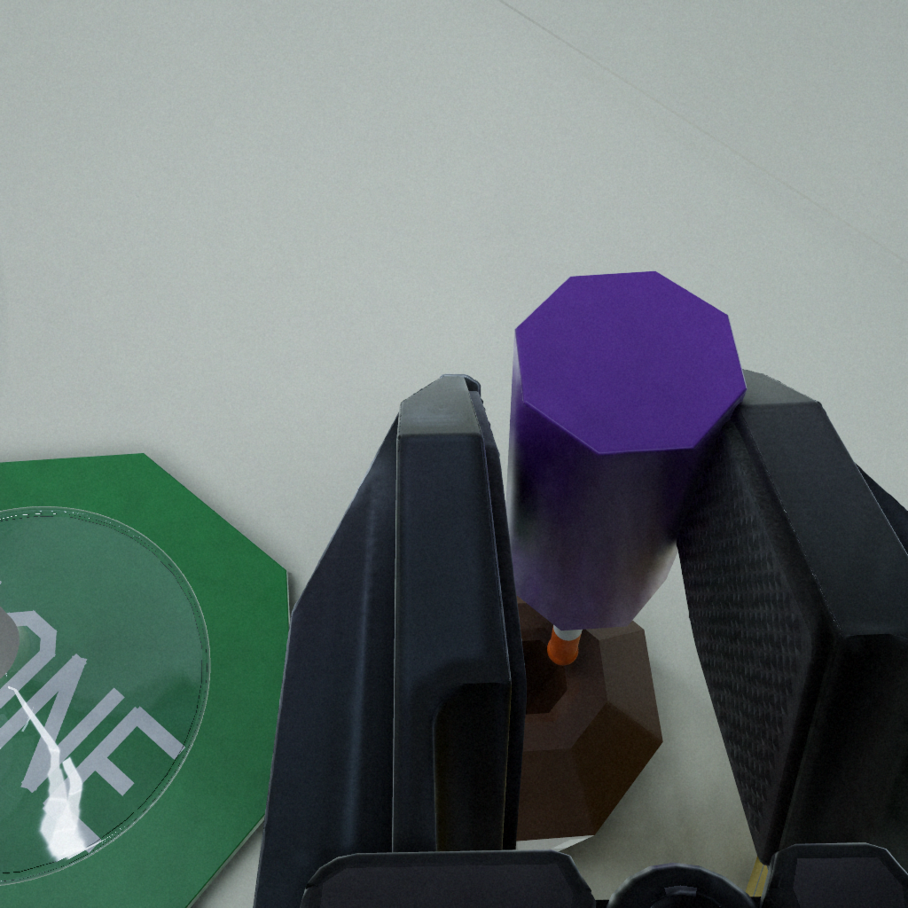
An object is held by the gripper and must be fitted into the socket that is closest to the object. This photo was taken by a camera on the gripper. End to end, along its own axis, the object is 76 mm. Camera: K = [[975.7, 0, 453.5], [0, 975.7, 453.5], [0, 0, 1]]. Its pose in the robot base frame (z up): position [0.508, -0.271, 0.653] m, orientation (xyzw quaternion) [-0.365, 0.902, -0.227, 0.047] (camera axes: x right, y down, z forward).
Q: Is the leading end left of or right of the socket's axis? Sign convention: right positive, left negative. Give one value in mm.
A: +4.5

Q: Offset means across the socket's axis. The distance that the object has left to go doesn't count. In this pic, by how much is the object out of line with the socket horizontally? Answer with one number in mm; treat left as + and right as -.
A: -4.5 mm

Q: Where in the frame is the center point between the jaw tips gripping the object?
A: (590, 382)

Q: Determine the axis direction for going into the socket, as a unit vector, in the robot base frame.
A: [0.00, 0.00, -1.00]

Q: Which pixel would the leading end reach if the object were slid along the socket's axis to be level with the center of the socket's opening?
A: (560, 656)

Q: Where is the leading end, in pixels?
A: (561, 654)

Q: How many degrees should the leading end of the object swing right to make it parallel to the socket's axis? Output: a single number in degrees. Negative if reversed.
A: -6

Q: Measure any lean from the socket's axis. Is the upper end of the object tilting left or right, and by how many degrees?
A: Left, 6 degrees

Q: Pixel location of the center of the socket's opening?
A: (530, 674)

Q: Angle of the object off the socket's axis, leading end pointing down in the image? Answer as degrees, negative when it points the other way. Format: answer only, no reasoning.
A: +3

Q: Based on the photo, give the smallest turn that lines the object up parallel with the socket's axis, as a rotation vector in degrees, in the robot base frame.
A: [2, -7, 0]

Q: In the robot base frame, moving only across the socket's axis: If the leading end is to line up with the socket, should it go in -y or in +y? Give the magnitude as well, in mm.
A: +y, 5.1 mm

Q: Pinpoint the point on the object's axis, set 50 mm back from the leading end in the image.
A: (596, 501)

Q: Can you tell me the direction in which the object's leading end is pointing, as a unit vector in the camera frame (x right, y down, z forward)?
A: [0.02, 0.50, 0.87]

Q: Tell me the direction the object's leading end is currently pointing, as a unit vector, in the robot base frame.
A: [-0.12, -0.03, -0.99]

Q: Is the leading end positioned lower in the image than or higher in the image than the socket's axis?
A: higher

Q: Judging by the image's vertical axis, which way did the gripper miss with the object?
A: Up

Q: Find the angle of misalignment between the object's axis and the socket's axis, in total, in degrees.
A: 7°

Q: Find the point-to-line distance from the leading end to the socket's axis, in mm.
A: 5.3 mm
